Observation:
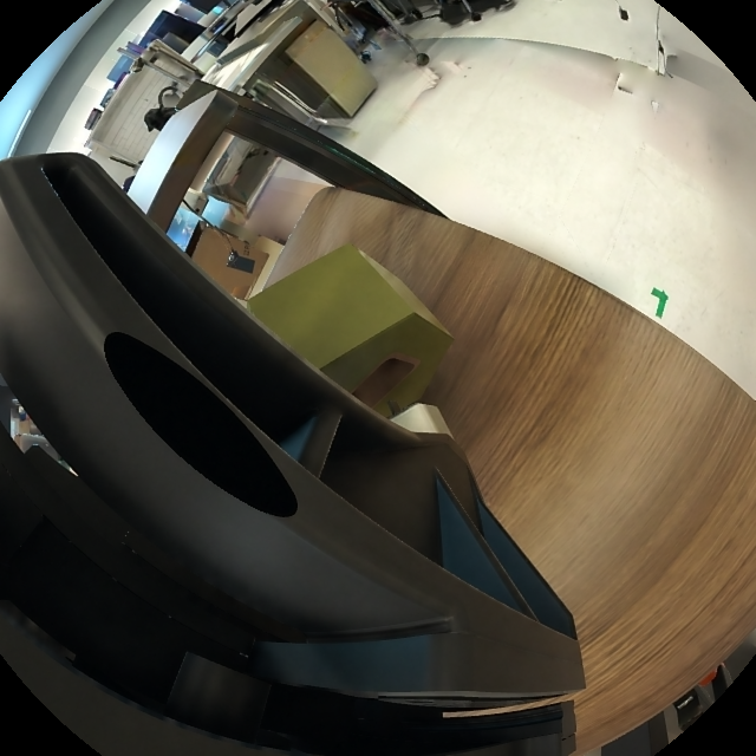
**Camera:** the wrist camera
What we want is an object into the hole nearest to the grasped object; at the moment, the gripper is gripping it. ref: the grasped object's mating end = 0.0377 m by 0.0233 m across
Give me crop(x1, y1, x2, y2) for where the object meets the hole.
crop(300, 310, 460, 470)
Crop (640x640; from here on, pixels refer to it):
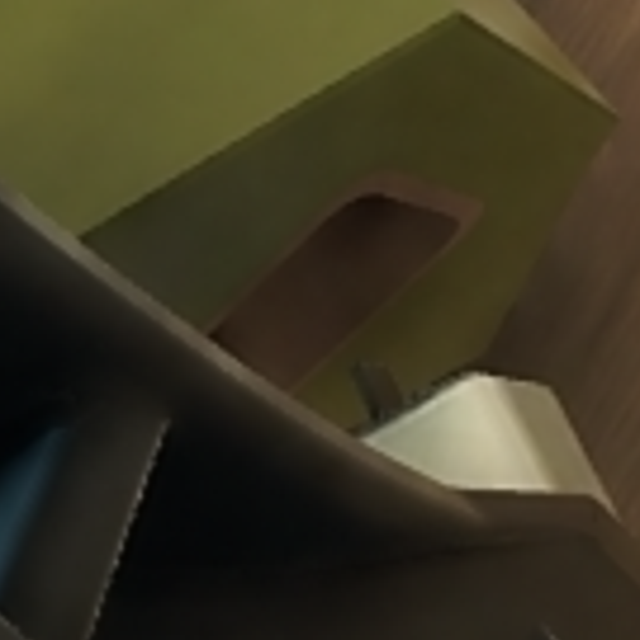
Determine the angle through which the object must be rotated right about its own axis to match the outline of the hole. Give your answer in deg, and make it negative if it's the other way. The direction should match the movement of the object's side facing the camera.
1
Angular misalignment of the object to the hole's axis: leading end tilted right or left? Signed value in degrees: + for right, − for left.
9
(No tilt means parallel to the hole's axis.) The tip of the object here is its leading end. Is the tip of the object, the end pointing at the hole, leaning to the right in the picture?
Yes
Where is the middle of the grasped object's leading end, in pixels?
(319, 399)
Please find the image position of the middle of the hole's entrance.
(281, 338)
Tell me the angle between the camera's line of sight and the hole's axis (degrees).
69 deg
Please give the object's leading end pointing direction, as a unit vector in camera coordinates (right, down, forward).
[-0.40, -0.82, 0.41]
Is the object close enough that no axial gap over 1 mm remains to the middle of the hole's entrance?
no
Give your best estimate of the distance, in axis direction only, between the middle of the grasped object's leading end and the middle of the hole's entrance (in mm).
8 mm
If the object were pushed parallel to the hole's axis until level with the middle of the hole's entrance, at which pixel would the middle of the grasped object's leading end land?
(277, 339)
